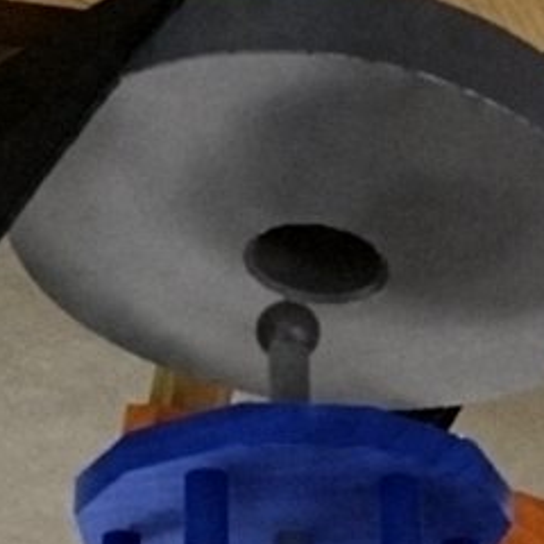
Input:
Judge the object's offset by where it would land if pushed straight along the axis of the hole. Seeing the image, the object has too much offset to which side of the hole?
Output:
The left
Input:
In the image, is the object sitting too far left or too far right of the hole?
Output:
Left
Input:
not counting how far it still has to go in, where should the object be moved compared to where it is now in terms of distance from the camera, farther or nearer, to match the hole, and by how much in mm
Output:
farther, 1.9 mm
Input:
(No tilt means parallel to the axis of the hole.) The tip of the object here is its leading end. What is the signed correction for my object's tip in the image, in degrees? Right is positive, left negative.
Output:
8°
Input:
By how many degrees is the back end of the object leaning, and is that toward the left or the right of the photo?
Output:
8°, toward the right.
